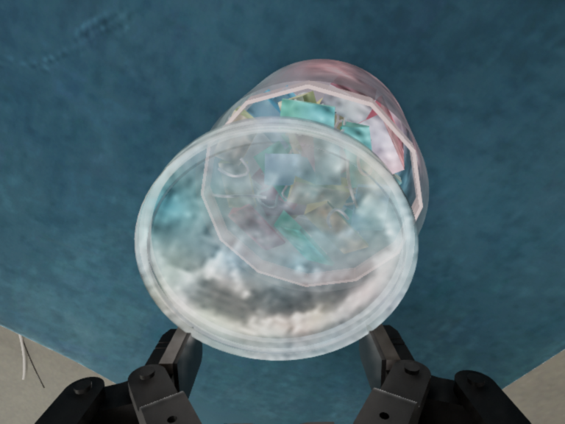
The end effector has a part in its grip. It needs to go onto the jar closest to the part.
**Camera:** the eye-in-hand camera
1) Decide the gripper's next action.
Tilt the part's tail end 9° to the left and 2° further from the camera, pivoting on its leading end. Move the part 6.4 mm to the right and 12.0 mm nearer to the camera. Then slide it straight on.
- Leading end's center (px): (277, 246)
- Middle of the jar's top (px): (306, 200)
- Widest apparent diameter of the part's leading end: 263 px
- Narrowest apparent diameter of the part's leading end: 222 px
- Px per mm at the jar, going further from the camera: 2.1
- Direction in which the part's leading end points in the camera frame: [0.01, -0.48, 0.88]
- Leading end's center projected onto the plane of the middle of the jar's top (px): (285, 219)
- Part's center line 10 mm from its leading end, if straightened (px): (272, 261)
